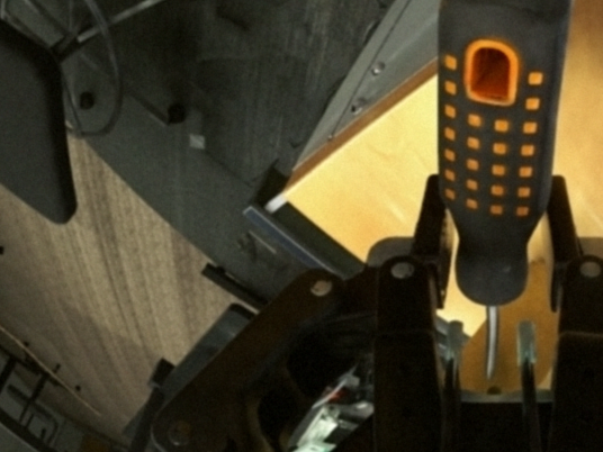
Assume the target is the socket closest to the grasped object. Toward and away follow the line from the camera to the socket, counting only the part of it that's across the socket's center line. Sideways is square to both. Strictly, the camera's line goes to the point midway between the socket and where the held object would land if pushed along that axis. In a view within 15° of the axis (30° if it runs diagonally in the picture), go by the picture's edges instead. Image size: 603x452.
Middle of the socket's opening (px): [494, 392]
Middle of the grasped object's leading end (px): [489, 379]
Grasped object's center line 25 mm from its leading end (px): [490, 352]
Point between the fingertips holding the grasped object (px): [496, 195]
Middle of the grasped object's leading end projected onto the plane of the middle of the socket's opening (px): [490, 381]
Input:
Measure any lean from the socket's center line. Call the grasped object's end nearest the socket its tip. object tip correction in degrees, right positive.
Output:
16.6
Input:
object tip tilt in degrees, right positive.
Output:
-16.6
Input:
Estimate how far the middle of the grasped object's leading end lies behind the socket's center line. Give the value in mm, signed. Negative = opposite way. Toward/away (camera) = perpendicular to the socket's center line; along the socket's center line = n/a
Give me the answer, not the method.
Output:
+5.6
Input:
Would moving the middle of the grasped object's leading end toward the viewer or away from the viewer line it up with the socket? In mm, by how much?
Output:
Toward, 5.6 mm
